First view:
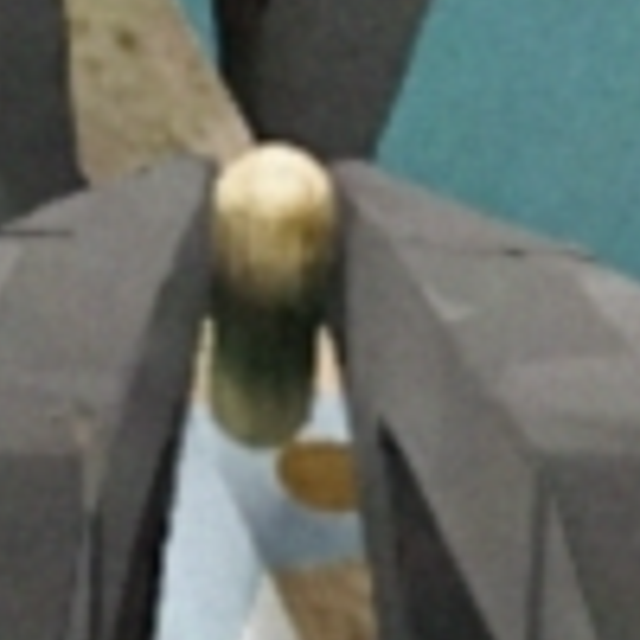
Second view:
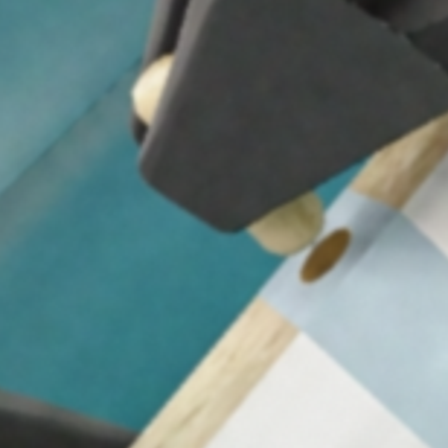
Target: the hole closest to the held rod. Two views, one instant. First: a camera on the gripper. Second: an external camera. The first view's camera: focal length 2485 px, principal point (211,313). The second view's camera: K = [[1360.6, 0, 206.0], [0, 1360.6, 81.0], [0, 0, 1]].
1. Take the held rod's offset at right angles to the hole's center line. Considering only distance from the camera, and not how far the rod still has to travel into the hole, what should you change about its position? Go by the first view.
Move it farther from the camera
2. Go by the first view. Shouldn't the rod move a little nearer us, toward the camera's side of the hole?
No
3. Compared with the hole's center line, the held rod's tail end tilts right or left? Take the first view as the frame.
left
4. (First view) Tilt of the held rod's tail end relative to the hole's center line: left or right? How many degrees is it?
left, 7.1°
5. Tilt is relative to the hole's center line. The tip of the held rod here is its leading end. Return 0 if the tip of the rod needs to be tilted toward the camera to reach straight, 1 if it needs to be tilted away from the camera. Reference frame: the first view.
0
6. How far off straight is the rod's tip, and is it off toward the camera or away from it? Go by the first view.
9.8°, away from the camera
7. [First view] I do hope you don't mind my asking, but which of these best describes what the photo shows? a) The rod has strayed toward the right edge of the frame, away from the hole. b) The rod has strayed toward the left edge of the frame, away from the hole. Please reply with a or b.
b
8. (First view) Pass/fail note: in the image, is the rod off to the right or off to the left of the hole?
Off to the left
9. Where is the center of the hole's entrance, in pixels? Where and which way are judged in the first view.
(325,475)
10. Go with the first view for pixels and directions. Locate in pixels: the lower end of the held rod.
(260,417)
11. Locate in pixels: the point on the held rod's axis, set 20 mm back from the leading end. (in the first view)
(272,233)
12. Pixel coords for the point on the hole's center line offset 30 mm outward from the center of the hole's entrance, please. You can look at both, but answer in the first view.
(421,169)
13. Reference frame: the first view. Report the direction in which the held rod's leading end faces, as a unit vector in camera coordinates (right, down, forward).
[-0.03, 0.65, 0.76]
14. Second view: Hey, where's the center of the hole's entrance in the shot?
(325,255)
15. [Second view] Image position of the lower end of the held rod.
(300,232)
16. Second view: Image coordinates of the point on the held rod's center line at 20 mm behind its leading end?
(187,108)
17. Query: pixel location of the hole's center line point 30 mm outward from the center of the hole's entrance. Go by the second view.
(130,86)
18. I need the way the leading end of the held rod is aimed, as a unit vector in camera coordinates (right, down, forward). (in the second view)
[0.61, 0.67, 0.42]
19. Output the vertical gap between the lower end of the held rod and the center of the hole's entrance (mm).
6.8 mm
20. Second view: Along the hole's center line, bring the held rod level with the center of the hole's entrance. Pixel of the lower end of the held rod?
(344,270)
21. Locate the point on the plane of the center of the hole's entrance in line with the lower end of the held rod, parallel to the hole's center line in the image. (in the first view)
(242,481)
